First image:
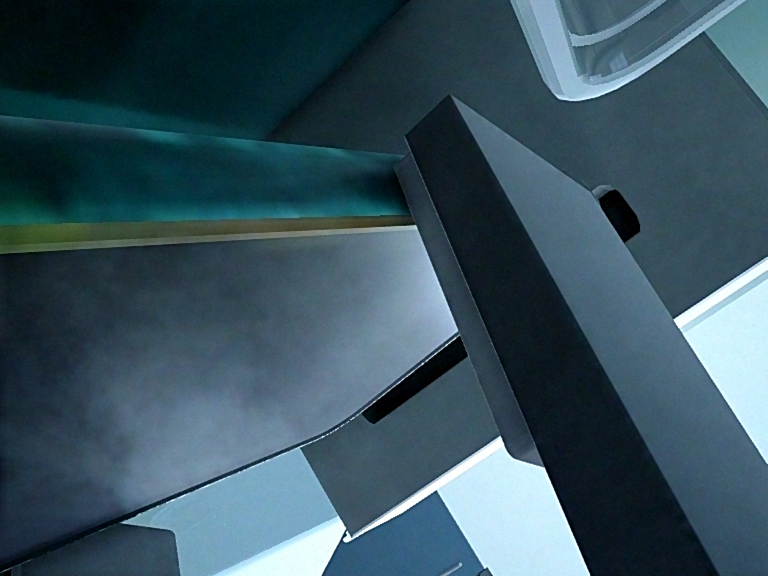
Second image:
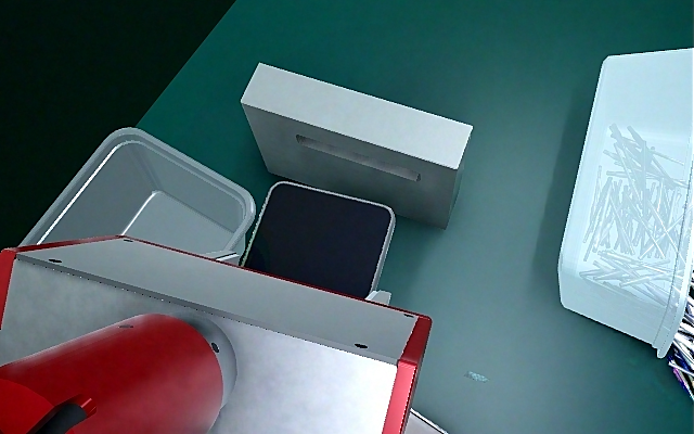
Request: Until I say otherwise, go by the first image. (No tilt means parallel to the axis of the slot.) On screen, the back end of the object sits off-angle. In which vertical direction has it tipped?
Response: Down
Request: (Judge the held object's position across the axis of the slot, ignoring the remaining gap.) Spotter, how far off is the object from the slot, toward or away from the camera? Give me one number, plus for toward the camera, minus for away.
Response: +4 mm
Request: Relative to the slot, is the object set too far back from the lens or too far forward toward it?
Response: Too far forward toward the lens, 4 mm.
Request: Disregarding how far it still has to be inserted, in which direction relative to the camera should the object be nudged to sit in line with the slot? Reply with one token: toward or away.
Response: away
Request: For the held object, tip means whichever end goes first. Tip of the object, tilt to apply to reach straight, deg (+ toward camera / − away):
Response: -3°
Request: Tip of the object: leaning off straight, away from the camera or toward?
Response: Toward
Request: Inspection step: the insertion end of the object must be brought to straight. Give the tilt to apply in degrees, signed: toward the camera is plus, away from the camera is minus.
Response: -3°
